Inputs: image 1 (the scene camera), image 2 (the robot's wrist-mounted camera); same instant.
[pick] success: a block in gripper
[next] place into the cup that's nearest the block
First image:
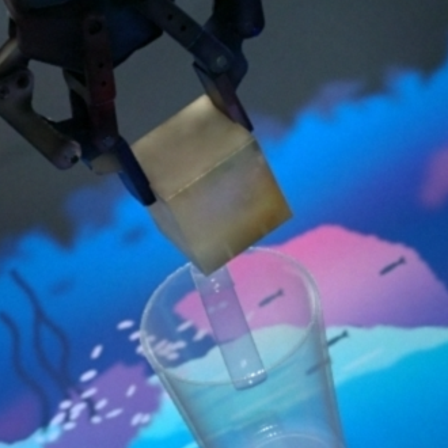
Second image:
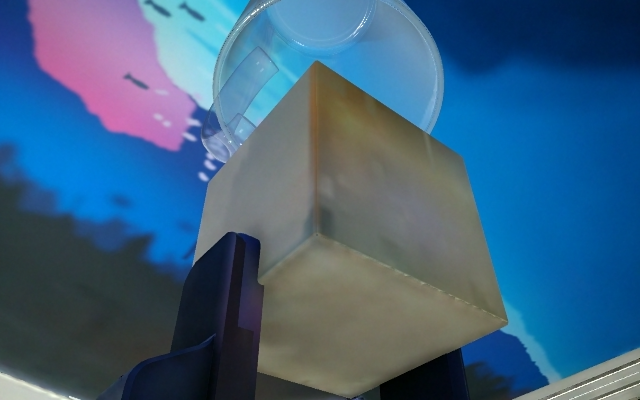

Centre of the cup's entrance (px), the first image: (228, 313)
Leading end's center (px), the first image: (225, 223)
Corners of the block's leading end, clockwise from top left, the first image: (158, 230), (243, 171), (295, 216), (206, 278)
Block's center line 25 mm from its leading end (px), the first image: (205, 185)
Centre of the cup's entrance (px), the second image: (328, 102)
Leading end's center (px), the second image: (332, 169)
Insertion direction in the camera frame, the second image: [-0.02, -0.64, 0.77]
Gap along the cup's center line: 64.4 mm
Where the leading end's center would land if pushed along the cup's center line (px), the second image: (325, 67)
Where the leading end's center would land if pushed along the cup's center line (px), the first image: (257, 315)
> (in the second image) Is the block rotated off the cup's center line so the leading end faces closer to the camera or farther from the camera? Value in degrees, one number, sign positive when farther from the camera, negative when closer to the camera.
-8
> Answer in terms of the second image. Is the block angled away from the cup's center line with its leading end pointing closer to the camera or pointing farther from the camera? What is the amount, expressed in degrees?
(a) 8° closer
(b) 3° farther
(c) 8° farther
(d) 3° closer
a
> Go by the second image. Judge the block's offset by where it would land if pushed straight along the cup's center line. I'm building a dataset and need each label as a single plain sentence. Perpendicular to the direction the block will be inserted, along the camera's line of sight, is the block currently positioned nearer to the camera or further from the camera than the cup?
It is positioned nearer to the camera.
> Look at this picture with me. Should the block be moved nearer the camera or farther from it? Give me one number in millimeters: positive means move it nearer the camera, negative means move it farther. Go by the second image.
-15.0 mm
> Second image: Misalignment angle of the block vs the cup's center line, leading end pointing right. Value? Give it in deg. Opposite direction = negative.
1
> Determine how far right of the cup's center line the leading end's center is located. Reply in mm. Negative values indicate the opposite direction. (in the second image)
-0.3
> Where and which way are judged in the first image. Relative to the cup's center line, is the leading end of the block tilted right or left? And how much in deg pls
6° right
